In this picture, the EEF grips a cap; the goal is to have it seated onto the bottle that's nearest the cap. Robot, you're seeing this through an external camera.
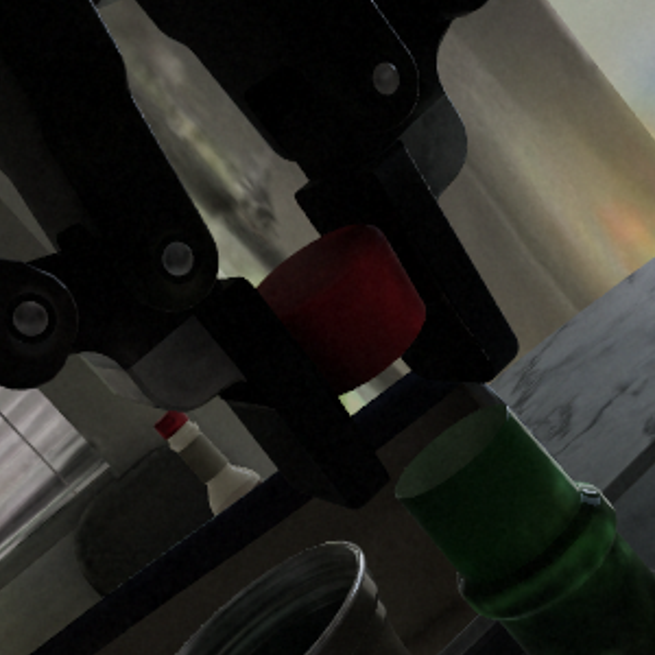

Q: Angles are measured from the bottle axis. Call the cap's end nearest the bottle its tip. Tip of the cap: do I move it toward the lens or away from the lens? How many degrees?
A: Toward the lens, 16°
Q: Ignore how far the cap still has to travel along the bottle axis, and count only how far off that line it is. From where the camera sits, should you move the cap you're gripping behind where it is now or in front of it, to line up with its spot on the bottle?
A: In front
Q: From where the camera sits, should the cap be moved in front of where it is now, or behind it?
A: in front
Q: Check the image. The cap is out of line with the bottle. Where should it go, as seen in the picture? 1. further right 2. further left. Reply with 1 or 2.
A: 1
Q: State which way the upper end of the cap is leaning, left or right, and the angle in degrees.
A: Right, 6 degrees
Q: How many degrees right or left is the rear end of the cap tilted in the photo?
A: 6° right.
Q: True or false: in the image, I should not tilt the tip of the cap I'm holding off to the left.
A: True
